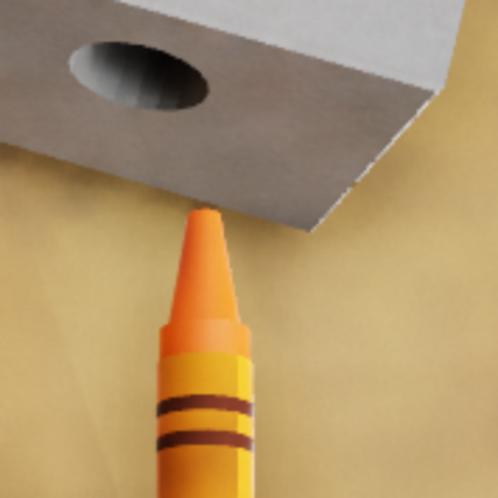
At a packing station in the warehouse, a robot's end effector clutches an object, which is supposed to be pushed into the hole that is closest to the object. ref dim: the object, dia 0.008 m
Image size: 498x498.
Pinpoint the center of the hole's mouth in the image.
[138, 77]
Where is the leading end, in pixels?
[203, 210]
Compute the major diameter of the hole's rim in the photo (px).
144
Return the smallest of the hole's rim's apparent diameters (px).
62
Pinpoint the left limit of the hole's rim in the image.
[68, 60]
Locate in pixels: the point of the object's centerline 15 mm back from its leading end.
[204, 375]
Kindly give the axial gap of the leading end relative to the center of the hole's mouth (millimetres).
11.5
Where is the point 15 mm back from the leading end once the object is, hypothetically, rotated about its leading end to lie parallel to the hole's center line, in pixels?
[160, 368]
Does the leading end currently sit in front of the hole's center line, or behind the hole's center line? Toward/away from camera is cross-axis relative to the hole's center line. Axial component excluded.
in front
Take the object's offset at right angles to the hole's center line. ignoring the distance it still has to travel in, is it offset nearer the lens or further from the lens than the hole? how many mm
nearer the lens, 1.3 mm
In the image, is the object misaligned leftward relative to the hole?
No
